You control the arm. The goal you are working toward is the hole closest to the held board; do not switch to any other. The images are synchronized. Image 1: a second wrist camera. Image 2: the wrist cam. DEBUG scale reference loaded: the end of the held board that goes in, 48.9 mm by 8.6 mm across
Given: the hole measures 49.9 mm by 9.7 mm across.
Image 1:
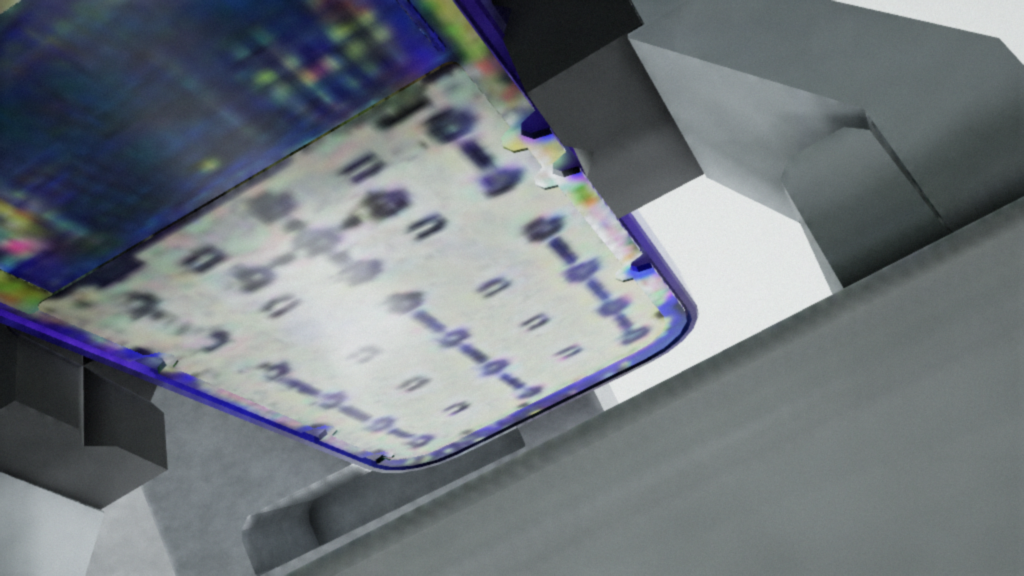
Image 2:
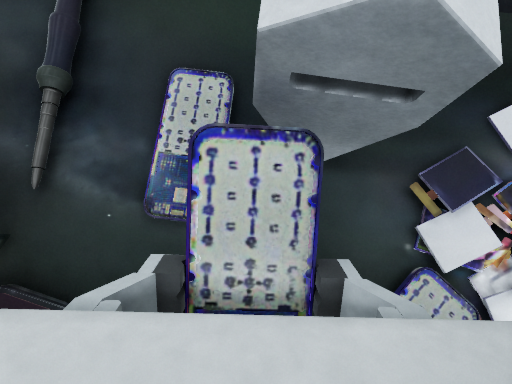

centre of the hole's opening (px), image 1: [376, 485]
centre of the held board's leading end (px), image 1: [545, 386]
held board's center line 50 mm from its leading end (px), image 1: [352, 243]
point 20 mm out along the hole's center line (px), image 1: [331, 496]
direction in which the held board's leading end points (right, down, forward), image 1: [0.40, 0.36, 0.84]
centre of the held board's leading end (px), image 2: [257, 126]
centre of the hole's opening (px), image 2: [353, 89]
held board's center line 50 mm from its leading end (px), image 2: [251, 257]
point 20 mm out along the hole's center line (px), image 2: [351, 137]
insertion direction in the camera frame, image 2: [0.13, -0.97, 0.23]
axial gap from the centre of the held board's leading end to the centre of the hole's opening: 20.4 mm
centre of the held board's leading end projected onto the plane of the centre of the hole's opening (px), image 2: [263, 77]
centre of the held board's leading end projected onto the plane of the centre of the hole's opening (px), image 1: [566, 388]
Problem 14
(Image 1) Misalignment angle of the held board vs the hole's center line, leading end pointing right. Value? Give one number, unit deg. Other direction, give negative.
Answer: +13
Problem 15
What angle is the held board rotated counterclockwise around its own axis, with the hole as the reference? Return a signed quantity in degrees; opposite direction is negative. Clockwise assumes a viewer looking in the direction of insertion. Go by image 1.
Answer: -1
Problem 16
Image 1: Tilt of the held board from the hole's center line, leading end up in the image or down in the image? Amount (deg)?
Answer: down, 15°
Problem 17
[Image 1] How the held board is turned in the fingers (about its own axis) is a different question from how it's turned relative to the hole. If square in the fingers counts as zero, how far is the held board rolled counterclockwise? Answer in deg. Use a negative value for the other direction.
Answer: -1
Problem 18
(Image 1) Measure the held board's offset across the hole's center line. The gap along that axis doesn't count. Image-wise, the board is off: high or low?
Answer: High
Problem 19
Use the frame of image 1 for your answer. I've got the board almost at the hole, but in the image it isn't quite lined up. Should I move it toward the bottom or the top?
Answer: bottom
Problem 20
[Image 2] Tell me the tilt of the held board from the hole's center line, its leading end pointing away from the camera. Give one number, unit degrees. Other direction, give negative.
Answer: -20
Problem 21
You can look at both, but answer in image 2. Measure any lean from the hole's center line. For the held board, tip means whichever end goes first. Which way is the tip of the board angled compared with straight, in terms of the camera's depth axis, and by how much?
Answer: Toward the camera, 20°
